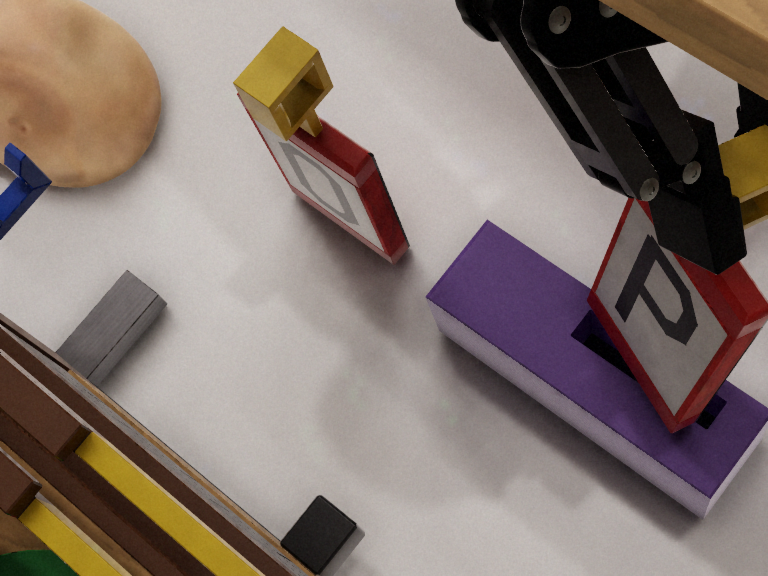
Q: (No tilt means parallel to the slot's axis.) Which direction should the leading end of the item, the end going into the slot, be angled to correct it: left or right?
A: right
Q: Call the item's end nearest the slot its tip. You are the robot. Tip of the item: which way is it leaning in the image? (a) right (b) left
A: b
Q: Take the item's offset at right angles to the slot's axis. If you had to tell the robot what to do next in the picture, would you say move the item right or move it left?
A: I'd say move it right.
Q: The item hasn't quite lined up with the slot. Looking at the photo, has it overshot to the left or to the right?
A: It has overshot to the left.
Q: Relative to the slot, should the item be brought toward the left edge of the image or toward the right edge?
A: It should be brought toward the right edge.
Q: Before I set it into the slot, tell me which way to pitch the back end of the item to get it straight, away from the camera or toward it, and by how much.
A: Toward the camera by 8.3°
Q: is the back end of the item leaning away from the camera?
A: yes
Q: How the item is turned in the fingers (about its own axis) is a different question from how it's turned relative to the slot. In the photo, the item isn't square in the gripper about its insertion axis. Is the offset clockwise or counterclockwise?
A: Clockwise
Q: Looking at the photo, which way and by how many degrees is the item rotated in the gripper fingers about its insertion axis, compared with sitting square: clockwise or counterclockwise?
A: clockwise, 8.5°
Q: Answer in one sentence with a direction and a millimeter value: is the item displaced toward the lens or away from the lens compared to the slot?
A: It is displaced 0.9 mm away from the lens.
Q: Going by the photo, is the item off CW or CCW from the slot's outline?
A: It's off 23.6° CW.
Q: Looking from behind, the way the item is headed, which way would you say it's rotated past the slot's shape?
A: Clockwise.
